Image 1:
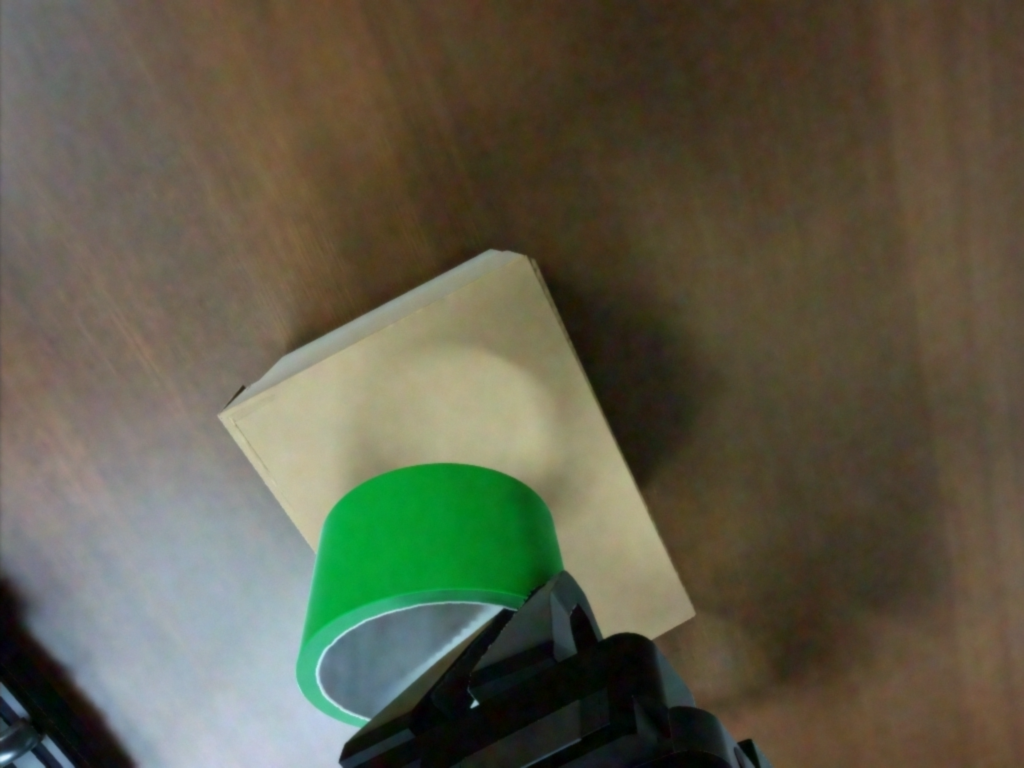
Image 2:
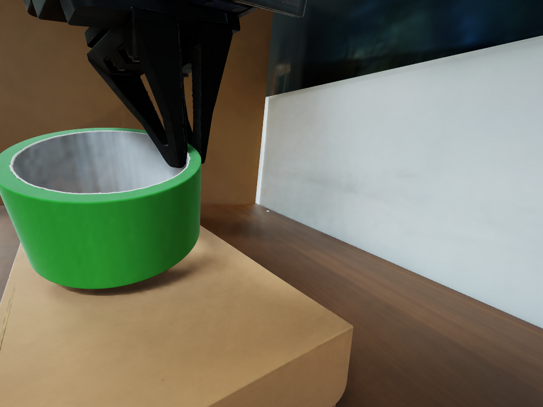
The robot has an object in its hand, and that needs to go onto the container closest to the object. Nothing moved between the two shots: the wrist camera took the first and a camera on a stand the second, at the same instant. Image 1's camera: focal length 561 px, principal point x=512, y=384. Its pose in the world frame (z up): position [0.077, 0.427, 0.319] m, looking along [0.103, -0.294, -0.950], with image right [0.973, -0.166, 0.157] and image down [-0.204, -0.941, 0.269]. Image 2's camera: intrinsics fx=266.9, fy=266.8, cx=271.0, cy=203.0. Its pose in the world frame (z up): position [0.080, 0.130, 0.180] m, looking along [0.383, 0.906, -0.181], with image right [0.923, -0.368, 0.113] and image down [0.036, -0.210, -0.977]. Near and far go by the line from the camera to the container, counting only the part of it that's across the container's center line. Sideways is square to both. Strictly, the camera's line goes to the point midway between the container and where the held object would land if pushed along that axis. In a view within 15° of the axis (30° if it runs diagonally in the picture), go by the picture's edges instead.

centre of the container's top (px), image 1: x=486, y=530
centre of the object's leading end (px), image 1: x=439, y=545
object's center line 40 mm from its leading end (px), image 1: x=442, y=645
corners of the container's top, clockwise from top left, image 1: x=211, y=417, x=527, y=251, x=699, y=617, x=454, y=748
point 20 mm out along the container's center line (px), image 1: x=492, y=556
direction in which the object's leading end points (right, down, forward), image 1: [-0.12, -0.60, 0.79]
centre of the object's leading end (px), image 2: x=123, y=230
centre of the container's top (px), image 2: x=155, y=271
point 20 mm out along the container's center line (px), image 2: x=156, y=240
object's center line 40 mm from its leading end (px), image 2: x=113, y=171
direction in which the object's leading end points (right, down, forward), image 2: [-0.16, 0.84, 0.52]
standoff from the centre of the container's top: 23 mm
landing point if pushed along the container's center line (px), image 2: x=123, y=264
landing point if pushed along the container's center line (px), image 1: x=438, y=516
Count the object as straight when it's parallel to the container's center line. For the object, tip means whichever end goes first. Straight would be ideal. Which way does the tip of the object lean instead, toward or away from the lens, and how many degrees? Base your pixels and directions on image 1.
Toward the lens, 21°
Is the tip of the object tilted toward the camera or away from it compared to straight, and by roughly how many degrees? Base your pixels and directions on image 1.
Toward the camera, 21°
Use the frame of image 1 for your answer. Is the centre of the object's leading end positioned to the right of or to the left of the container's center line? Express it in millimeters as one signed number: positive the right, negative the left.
-20
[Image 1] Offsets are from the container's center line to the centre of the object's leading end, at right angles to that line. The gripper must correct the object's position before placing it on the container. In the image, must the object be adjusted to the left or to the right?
To the right
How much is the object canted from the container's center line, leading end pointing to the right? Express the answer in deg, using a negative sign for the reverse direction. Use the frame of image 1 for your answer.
4
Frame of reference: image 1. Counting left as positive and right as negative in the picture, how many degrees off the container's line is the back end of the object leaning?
4°
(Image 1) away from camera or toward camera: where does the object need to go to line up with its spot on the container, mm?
away from camera, 10 mm
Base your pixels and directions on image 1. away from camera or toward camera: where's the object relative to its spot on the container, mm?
toward camera, 10 mm
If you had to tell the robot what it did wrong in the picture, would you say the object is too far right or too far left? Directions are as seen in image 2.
I'd say it's too far left.
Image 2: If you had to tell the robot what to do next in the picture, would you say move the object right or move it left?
I'd say move it right.
